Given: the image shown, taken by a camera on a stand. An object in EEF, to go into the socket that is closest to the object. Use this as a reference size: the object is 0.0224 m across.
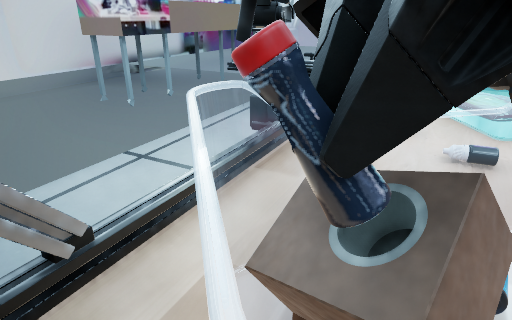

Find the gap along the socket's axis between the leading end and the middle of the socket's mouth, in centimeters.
0.70 cm
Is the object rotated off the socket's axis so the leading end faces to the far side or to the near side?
near side
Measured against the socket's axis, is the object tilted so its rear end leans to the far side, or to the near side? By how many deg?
far side, 12 deg
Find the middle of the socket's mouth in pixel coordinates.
(374, 221)
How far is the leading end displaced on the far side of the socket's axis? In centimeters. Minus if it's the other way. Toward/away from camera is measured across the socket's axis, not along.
0.22
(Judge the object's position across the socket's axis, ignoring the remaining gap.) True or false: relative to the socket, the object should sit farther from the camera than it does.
False
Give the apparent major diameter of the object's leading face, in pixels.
69 px
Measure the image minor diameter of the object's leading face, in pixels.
34 px
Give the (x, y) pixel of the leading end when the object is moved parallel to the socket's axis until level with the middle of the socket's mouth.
(368, 219)
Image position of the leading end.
(359, 206)
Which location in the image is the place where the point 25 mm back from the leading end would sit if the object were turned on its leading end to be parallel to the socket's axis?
(321, 152)
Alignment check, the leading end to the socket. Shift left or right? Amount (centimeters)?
right, 0.10 cm
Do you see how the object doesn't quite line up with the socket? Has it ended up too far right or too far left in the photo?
It's ended up too far left.
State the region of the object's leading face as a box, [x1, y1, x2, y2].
[329, 185, 392, 229]
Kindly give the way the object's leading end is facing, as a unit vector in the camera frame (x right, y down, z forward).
[0.55, 0.80, 0.24]
